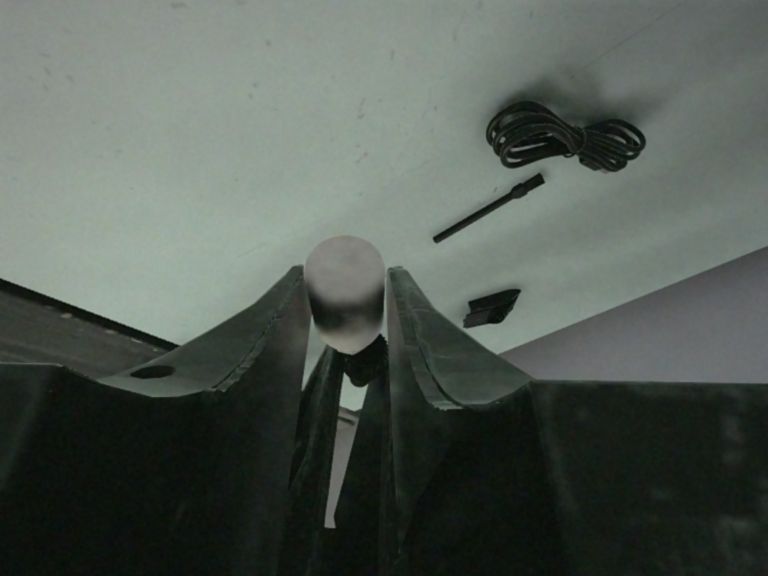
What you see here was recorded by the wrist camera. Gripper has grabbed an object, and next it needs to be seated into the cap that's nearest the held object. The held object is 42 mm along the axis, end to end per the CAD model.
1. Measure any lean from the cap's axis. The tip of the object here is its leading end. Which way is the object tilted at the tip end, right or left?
Right
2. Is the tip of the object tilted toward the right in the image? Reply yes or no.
yes
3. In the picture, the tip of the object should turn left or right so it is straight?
left
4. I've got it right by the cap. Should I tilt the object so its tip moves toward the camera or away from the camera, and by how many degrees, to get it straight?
Tip toward the camera, 7°
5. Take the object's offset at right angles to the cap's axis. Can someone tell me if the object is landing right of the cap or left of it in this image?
It's landing left of it.
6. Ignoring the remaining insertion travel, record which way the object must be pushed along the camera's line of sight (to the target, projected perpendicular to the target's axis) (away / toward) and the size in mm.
Away, 3 mm
